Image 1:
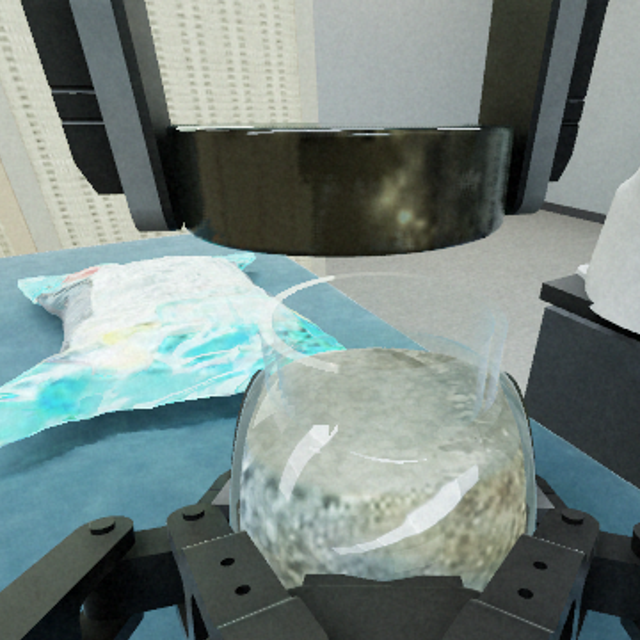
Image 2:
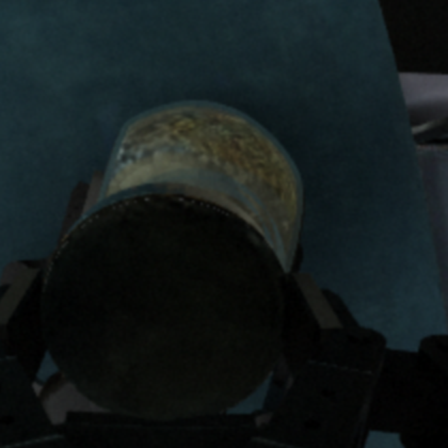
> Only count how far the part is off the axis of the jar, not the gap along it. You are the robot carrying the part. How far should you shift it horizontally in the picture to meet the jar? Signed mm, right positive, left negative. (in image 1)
+8 mm

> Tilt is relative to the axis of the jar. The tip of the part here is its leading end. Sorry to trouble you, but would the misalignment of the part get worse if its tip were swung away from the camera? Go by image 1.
No

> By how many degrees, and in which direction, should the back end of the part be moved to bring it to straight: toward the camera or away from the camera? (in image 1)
2°, toward the camera

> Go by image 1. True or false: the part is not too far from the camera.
True

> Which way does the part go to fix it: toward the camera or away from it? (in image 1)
Away from the camera, 1 mm.
